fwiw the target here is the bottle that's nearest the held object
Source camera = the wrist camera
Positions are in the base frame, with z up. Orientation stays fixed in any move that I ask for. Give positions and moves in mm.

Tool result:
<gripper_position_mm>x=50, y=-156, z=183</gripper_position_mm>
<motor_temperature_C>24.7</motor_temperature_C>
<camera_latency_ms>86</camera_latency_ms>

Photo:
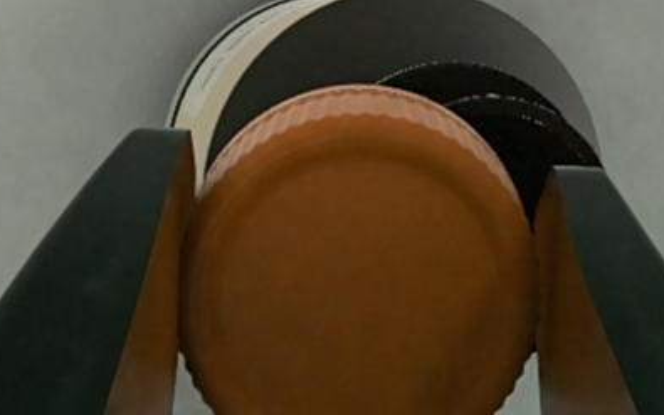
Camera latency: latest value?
86 ms
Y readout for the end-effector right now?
-156
